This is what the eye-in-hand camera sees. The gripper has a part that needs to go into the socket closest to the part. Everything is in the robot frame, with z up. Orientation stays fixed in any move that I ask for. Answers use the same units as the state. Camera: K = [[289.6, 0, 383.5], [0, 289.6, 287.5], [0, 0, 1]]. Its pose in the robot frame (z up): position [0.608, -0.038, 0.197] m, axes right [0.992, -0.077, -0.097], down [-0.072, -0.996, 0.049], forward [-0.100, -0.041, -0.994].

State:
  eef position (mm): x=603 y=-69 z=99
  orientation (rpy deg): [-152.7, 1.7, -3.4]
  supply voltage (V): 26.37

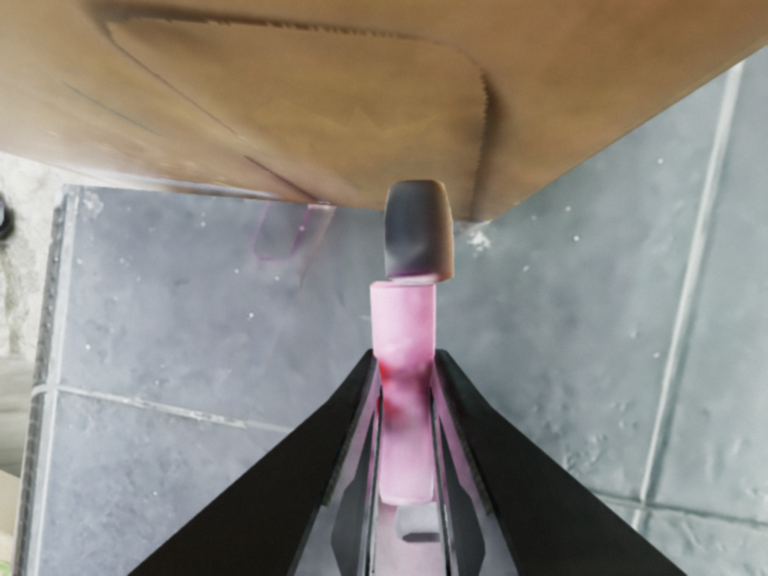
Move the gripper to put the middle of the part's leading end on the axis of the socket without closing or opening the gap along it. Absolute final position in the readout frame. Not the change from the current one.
x=609 y=-72 z=105
